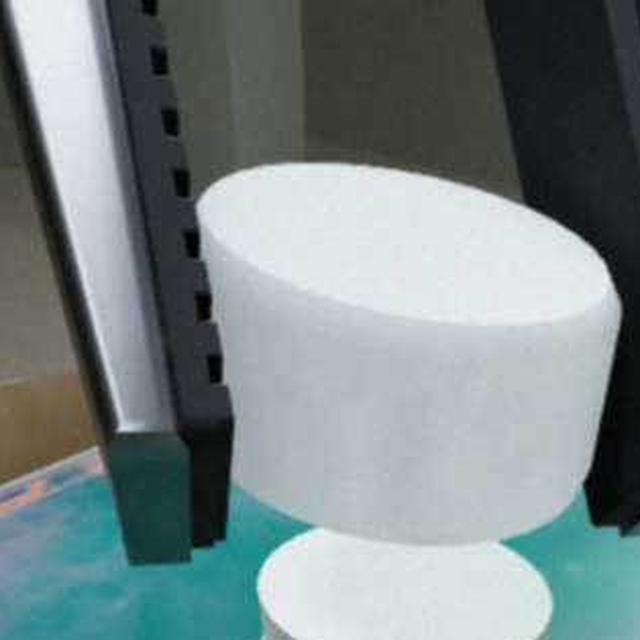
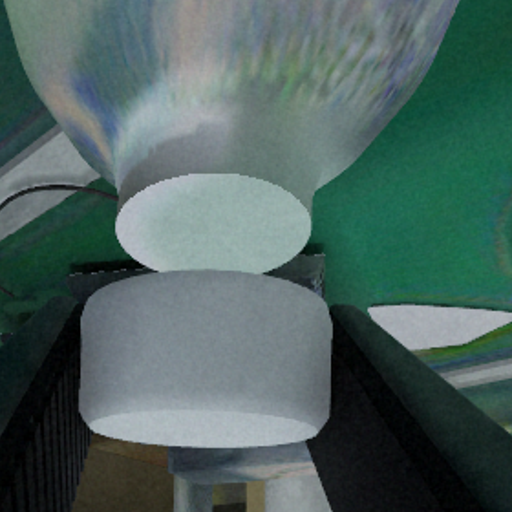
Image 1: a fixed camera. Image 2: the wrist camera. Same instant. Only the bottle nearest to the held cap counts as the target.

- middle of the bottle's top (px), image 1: (409, 586)
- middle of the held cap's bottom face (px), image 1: (400, 436)
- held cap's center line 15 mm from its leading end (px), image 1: (413, 262)
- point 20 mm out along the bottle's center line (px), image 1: (418, 388)
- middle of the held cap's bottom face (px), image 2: (205, 316)
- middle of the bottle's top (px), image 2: (212, 233)
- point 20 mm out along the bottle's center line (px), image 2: (209, 354)
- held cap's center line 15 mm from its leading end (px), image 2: (202, 417)
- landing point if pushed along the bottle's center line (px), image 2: (207, 226)
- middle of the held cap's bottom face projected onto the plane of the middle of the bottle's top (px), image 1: (395, 577)

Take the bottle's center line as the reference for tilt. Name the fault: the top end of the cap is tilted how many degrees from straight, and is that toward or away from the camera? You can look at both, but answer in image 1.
6 degrees toward the camera

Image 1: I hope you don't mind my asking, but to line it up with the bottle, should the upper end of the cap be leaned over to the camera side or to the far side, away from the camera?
Far side

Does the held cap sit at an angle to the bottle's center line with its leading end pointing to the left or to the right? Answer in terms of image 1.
left

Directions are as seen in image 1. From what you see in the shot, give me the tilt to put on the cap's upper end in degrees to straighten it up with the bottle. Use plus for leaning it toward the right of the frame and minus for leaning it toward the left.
-2°

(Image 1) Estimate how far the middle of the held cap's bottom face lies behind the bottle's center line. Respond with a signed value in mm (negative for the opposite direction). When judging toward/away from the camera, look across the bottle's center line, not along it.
2

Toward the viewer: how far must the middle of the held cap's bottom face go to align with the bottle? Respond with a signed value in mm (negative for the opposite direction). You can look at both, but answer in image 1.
2
